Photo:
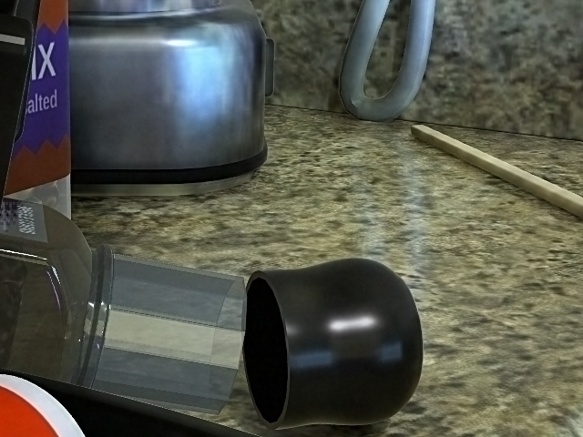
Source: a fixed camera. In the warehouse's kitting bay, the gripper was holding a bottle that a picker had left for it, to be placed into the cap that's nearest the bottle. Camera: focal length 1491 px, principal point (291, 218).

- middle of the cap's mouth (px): (264, 350)
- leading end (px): (226, 344)
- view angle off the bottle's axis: 77.5°
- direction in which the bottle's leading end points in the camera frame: [0.95, 0.18, 0.24]
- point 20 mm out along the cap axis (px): (197, 356)
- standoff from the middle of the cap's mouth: 11.8 mm
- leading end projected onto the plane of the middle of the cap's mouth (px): (266, 340)
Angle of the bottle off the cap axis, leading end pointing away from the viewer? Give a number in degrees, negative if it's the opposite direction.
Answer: -2.4
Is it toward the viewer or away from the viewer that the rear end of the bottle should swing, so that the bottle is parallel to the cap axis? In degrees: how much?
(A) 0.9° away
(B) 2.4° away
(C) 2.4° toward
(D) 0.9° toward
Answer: C
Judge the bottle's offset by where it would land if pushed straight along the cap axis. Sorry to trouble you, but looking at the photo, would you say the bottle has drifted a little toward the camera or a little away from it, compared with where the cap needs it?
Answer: toward
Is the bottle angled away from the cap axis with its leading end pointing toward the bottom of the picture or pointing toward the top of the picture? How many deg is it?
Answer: 14.7° down
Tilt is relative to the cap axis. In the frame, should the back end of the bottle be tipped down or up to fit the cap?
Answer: down
